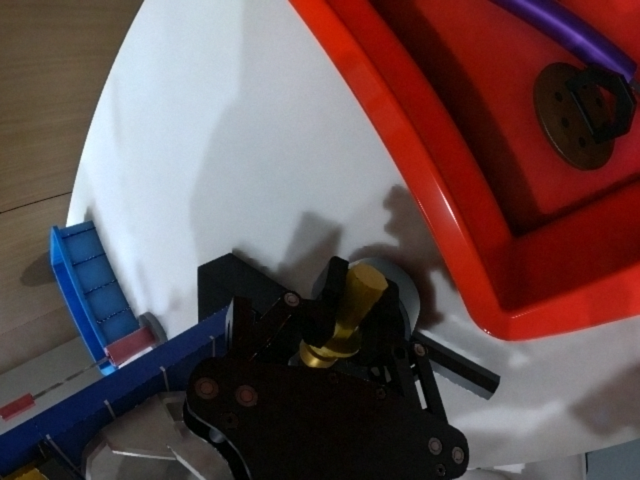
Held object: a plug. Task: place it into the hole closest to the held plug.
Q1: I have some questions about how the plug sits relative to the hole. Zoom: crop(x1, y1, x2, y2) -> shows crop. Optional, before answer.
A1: crop(220, 250, 420, 450)
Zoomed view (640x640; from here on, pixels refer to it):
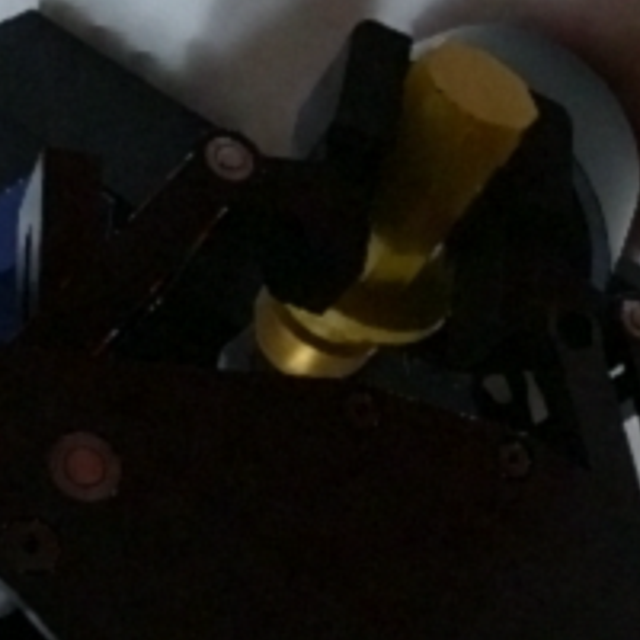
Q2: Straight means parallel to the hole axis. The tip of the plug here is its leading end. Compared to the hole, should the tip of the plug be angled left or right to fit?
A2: Right.
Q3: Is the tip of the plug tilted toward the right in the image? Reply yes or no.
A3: no
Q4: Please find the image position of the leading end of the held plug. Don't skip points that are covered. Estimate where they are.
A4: [301, 341]
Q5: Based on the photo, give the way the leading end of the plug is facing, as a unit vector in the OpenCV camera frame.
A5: [-0.42, 0.78, 0.46]
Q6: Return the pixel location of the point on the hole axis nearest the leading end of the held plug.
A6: [332, 346]
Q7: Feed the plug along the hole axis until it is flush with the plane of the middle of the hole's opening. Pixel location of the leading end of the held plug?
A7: [291, 373]
